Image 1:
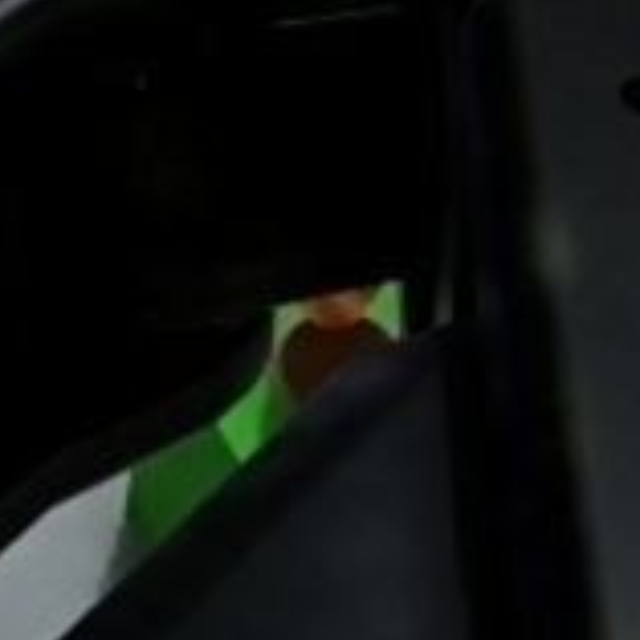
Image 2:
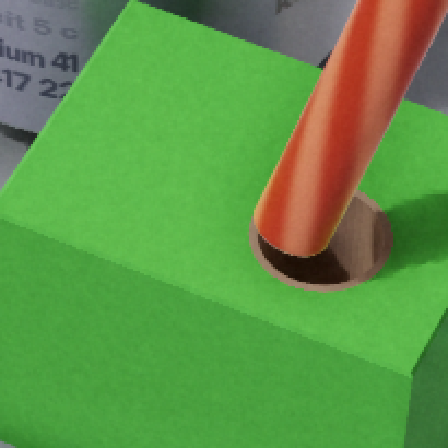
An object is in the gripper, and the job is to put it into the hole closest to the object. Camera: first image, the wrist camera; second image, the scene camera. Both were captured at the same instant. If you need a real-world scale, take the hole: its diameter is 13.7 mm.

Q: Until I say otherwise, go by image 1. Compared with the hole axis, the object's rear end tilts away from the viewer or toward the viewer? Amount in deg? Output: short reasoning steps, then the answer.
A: Lower end at (333, 289)
10 mm back along its center line: (343, 271)
If it were straight, that would be at (345, 238)
The difference has a component of 29.1 px toward the viewer
At about 7.87 px/mm, that's 29.1 / 7.87 = 3.7 mm
Its rear end leans asin(3.7 / 10) = 22° that way, so its lower end points away from the viewer
Final answer: 22° toward
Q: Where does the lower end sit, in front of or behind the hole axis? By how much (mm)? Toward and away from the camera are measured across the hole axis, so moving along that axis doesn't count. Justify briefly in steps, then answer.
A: Image 1: lower end at (333, 289), hole at (342, 365)
Image 2: lower end at (289, 230), hole at (320, 235)
Let g be the gap along the axis, d the offset away from image 1's camera, and s the offset to the right in image 1
s ≈ -3.0 mm
In image 1 it looks 7.6 mm out along the axis: 0.53 g + 0.85 d + 0.01 s = 7.6
In image 2 it looks 0.2 mm out along the axis: 0.64 g - 0.33 d + 0.69 s = 0.2
Solving: g = 6.2 mm, d = 5.1 mm
Final answer: 5.1 mm behind
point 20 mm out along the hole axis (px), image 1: (368, 265)
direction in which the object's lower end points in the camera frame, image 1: [-0.03, 0.35, 0.94]
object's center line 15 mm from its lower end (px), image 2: (343, 124)
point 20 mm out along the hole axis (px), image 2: (331, 112)
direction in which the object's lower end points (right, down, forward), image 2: [-0.35, 0.70, 0.62]
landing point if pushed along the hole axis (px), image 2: (286, 268)
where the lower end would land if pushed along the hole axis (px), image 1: (325, 319)
